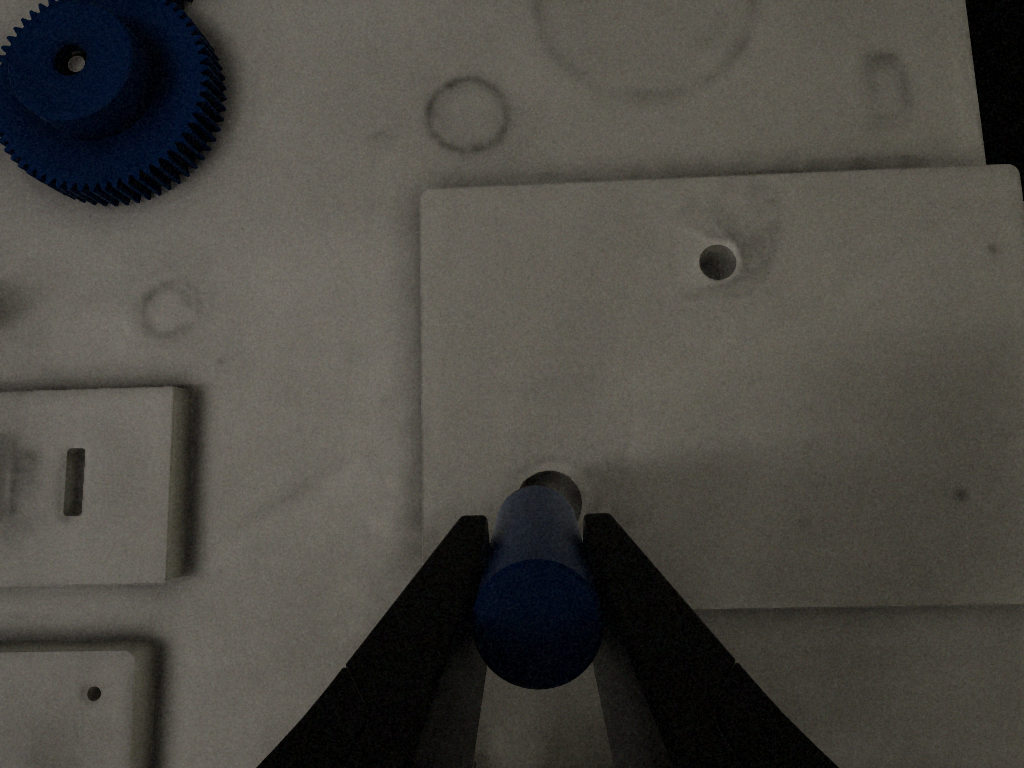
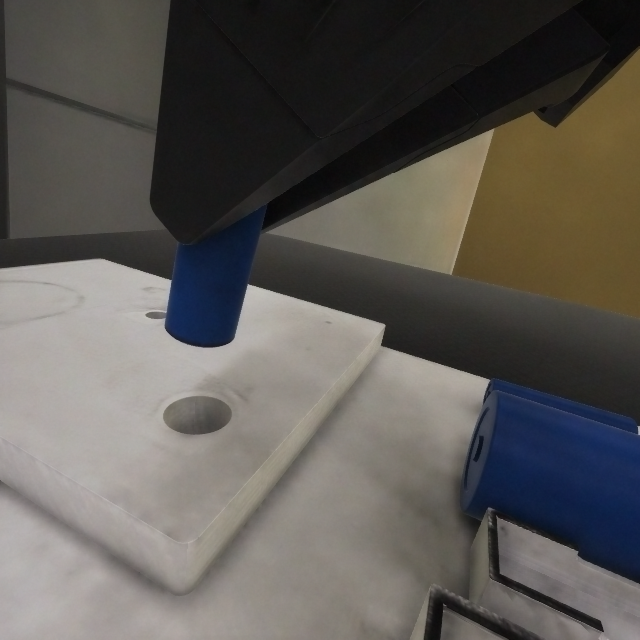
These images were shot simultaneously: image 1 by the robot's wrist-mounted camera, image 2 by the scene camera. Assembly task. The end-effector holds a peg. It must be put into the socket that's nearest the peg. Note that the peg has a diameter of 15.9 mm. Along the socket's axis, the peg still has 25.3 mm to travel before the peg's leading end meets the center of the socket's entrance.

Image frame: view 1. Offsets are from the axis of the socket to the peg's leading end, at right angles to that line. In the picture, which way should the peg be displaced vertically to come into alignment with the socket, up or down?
Up

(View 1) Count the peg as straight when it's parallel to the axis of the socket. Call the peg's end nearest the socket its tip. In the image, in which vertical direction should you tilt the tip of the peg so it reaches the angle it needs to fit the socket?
Down

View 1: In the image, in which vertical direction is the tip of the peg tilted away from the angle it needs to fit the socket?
Up
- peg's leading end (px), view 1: (536, 524)
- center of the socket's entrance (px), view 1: (550, 507)
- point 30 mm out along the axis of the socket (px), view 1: (553, 518)
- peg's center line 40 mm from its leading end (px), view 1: (537, 598)
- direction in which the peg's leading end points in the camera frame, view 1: [0.04, -0.02, 1.00]
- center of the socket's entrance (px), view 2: (198, 413)
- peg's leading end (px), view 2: (200, 330)
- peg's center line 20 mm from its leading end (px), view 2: (217, 250)
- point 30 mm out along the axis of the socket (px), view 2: (205, 307)
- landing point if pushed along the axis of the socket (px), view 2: (194, 421)
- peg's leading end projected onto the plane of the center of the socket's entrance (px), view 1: (536, 514)

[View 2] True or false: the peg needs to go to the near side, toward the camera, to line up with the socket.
False

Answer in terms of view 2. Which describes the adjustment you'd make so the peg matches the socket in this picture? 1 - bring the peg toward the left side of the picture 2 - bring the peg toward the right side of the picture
2

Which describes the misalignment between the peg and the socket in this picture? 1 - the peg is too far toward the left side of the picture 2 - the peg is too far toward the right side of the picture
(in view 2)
1
